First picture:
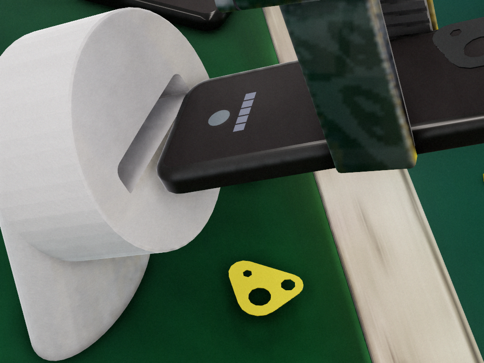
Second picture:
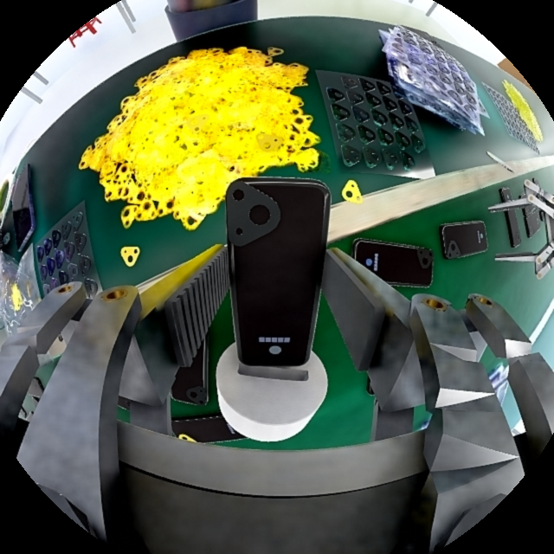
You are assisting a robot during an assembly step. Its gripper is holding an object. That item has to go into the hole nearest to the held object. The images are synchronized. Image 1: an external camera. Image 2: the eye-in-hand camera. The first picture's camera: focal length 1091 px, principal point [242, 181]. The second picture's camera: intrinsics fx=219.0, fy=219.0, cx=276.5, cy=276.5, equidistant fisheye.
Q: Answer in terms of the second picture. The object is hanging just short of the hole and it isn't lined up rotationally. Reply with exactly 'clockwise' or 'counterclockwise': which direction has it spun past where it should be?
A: counterclockwise

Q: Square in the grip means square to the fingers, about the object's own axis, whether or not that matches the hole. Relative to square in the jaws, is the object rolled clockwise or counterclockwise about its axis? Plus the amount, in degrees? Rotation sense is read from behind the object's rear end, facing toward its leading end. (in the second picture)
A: 1 deg counterclockwise

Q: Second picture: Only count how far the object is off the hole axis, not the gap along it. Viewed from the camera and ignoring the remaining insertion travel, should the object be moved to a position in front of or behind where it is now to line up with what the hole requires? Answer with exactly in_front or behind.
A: in_front

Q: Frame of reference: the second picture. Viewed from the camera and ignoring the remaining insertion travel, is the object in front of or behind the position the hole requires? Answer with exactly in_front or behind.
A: behind

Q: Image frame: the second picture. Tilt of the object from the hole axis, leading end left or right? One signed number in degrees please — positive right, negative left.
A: 8

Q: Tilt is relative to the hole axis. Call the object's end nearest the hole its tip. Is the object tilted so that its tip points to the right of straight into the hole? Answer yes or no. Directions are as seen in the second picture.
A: yes

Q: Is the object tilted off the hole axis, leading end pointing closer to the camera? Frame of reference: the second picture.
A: Yes

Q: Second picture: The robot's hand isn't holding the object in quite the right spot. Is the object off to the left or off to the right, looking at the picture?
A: It's off to the left.

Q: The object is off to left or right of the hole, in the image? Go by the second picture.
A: Left
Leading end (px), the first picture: [173, 137]
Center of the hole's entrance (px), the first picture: [154, 129]
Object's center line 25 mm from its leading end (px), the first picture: [244, 123]
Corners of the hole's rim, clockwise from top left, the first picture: [176, 68], [190, 91], [130, 194], [114, 170]
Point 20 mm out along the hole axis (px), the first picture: [206, 119]
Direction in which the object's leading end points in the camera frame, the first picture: [-0.89, 0.15, 0.43]
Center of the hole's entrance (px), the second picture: [273, 373]
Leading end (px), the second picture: [273, 364]
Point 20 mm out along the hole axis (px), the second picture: [277, 355]
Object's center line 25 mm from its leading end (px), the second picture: [274, 337]
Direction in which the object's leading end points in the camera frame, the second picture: [-0.03, 0.89, 0.45]
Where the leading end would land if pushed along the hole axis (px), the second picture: [272, 367]
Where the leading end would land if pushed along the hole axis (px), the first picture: [162, 139]

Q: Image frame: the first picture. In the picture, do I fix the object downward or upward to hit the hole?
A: Fix it upward in the picture.
